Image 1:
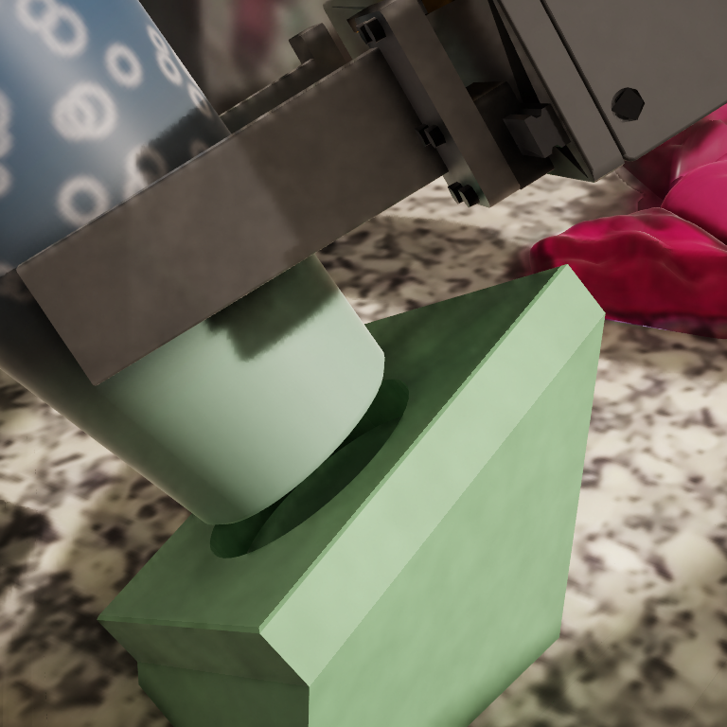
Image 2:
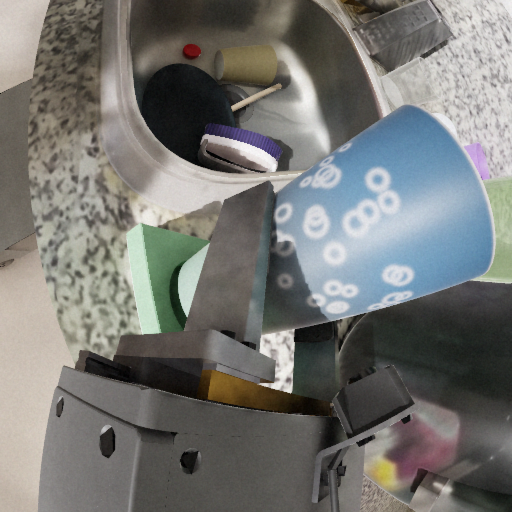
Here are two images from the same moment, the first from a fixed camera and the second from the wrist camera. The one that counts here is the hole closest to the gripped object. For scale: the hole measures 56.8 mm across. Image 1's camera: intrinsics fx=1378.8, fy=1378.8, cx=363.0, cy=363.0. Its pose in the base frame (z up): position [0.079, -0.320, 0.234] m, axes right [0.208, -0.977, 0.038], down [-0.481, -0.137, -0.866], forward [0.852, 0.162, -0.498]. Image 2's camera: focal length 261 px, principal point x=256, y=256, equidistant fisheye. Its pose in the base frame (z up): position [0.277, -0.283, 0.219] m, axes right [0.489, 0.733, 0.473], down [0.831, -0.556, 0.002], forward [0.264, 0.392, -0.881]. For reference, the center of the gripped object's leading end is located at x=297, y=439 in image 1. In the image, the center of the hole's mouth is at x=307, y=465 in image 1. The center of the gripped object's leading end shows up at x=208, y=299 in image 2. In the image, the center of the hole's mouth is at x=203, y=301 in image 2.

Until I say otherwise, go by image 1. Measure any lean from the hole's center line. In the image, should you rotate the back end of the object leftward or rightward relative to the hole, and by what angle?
Rightward, 2.6°
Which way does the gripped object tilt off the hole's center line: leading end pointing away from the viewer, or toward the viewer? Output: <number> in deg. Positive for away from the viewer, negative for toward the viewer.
0.4
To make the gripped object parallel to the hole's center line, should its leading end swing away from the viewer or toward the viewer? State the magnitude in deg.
0.4° toward
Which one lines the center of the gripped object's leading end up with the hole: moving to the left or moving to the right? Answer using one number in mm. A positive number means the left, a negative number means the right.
2.0
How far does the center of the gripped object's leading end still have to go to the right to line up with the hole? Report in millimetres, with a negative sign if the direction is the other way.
-2.0
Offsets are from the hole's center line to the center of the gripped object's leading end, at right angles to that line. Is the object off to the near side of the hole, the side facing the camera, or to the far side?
near
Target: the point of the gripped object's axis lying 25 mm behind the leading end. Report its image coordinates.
x=219, y=358
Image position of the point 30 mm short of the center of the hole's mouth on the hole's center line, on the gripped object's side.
x=220, y=366
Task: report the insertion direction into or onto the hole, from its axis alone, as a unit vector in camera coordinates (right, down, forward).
[0.62, 0.74, 0.27]
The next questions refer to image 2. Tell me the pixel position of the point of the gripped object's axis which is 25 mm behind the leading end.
x=241, y=285
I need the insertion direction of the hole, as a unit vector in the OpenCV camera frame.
[-0.84, 0.37, 0.40]
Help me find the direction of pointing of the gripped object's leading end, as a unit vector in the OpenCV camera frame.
[-0.83, 0.41, 0.38]
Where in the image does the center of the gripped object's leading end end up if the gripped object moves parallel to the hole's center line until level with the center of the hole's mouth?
x=200, y=302
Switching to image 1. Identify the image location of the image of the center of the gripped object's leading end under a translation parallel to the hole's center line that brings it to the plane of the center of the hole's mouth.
x=317, y=462
